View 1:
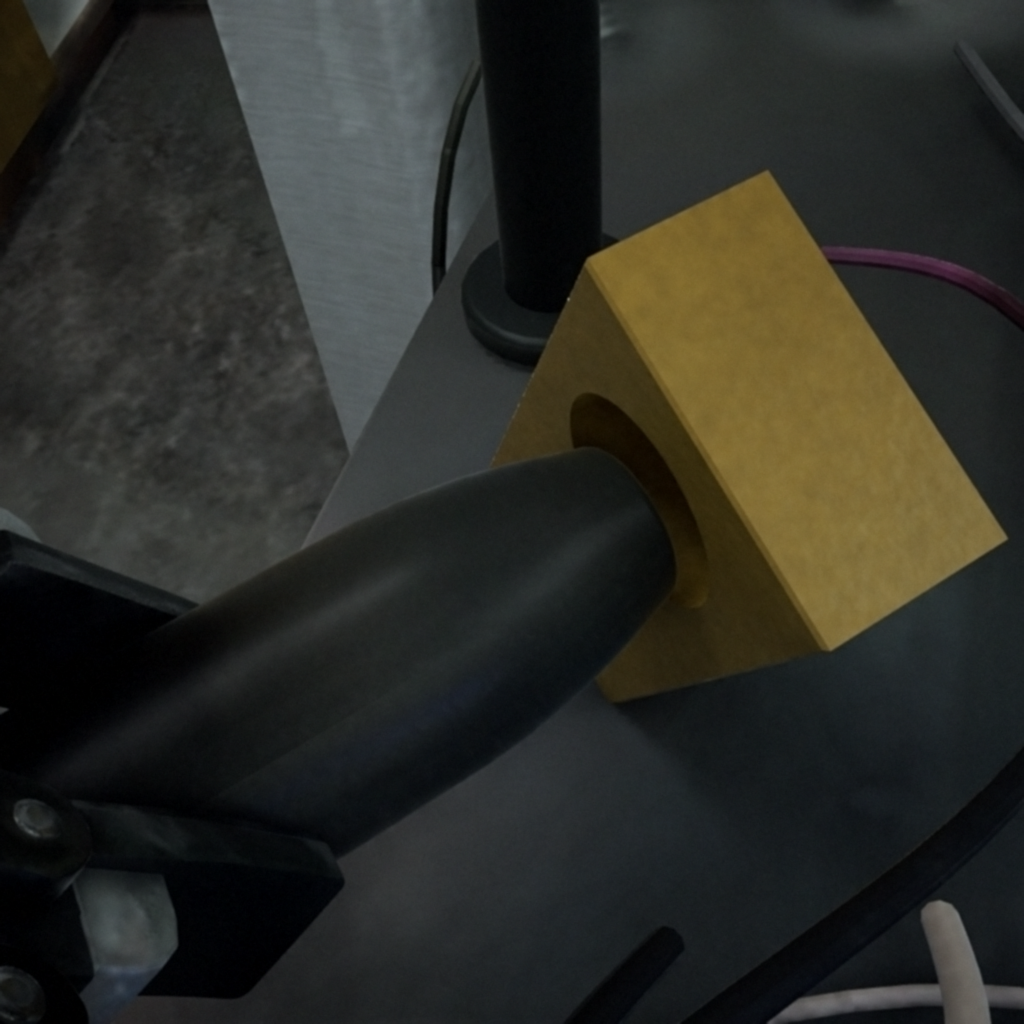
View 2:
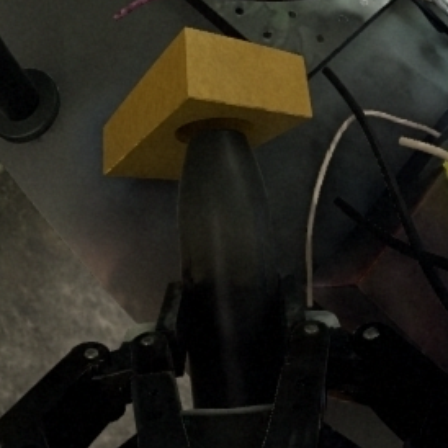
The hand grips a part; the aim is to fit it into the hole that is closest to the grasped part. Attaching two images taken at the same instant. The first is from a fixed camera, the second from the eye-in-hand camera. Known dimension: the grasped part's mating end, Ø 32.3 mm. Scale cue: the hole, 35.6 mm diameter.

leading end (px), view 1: (633, 517)
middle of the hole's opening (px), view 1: (635, 501)
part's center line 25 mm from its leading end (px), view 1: (490, 601)
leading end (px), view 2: (216, 136)
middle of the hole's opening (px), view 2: (215, 132)
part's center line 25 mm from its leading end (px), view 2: (221, 193)
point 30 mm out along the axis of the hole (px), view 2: (220, 202)
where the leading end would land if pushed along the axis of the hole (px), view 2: (216, 134)
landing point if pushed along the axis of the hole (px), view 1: (637, 514)
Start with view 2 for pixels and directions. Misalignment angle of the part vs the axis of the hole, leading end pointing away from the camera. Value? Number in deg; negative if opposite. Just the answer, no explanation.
-0.9
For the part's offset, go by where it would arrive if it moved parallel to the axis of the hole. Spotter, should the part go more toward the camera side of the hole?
Yes
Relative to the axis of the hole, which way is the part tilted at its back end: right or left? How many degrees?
0.7° right
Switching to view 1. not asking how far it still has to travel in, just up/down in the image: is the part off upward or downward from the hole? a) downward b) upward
a
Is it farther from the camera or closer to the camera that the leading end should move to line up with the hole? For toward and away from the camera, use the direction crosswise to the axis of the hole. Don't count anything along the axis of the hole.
closer
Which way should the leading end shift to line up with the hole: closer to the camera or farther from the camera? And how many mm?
2 mm closer
